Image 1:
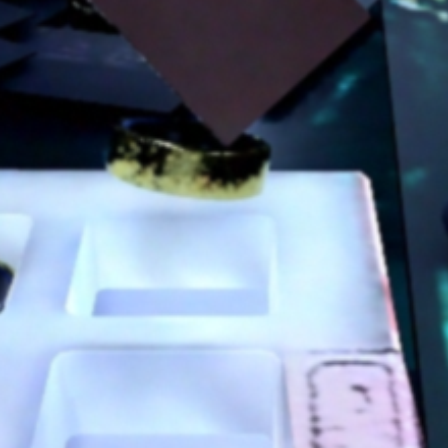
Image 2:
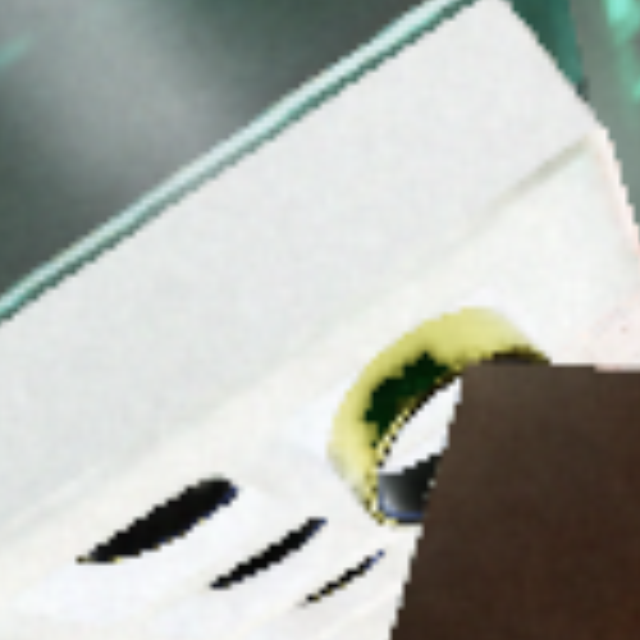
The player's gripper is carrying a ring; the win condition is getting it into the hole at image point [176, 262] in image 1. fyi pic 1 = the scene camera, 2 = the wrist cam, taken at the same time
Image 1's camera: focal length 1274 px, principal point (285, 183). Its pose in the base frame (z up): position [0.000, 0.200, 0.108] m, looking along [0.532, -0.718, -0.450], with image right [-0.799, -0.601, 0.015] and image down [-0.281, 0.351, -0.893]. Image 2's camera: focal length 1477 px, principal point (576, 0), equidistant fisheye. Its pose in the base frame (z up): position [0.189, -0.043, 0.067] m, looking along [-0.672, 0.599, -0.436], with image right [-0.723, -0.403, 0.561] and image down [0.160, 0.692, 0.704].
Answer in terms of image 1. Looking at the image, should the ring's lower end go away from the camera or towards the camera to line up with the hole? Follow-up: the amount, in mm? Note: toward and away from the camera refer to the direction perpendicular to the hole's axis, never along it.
14 mm towards
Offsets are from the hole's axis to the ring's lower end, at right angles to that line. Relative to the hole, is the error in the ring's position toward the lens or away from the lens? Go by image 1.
Away from the lens
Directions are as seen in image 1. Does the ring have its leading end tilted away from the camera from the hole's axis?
No
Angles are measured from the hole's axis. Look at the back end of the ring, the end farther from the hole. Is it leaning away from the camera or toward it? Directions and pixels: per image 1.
Away
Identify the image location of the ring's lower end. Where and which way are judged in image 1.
(185, 180)
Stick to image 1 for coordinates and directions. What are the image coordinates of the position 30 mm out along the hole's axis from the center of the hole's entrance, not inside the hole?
(171, 60)
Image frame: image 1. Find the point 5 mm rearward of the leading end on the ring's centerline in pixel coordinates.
(190, 147)
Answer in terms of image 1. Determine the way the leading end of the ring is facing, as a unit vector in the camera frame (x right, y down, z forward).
[-0.16, 0.97, 0.20]
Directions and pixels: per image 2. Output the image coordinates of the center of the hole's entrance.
(418, 381)
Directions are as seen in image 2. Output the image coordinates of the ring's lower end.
(423, 397)
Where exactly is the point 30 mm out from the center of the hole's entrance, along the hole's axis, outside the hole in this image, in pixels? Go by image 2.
(574, 610)
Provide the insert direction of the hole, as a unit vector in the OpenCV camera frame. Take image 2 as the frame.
[-0.56, -0.70, 0.44]
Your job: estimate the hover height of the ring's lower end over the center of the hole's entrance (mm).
6
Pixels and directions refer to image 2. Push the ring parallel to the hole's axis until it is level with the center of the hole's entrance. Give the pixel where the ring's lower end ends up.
(392, 350)
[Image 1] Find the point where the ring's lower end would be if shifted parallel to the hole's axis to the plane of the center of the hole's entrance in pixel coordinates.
(186, 216)
